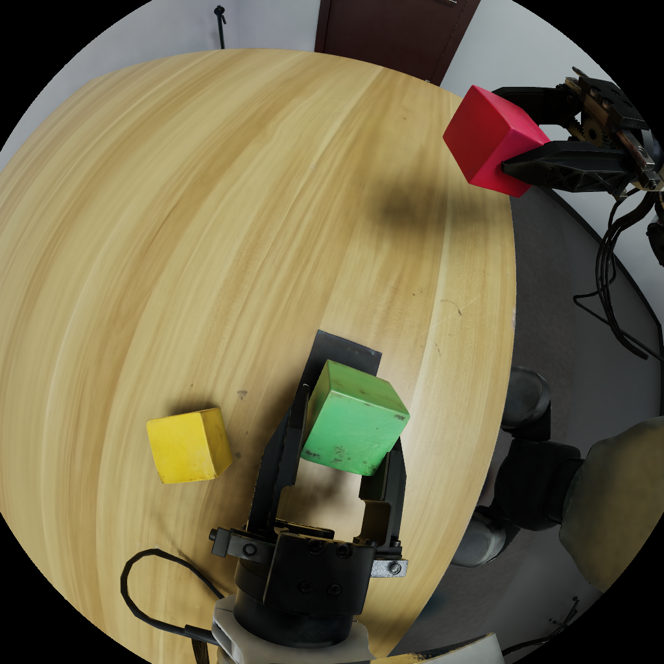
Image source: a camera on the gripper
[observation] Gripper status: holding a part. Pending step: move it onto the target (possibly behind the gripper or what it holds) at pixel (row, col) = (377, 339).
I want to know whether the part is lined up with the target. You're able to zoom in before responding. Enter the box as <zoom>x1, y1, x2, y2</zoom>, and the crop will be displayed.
<zoom>210, 280, 430, 500</zoom>
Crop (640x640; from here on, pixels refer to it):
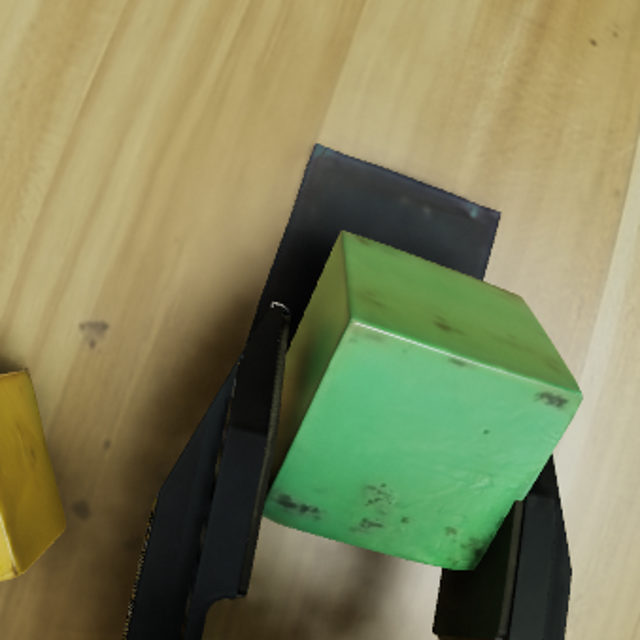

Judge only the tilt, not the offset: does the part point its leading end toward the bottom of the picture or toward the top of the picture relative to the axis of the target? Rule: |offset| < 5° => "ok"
Up

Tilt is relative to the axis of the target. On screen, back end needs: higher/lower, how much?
Higher, 25°

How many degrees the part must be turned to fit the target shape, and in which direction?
3° counterclockwise

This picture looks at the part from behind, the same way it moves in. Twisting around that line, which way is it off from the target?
Clockwise.
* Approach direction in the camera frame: [-0.12, 0.22, 0.97]
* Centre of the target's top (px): x=376, y=283

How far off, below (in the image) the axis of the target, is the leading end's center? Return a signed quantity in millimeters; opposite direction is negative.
+14
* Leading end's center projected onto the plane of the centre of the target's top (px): x=375, y=345
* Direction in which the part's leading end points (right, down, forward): [-0.05, -0.22, 0.97]
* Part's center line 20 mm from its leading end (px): x=406, y=400
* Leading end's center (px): x=394, y=348
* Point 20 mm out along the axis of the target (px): x=391, y=278

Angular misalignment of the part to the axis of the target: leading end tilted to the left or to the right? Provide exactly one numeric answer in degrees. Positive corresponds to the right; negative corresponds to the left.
+3

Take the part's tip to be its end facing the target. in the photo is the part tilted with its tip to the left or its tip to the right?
right

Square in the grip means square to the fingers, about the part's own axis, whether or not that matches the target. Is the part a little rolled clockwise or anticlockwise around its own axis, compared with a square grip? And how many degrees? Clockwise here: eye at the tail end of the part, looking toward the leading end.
3° clockwise
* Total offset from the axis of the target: 14 mm
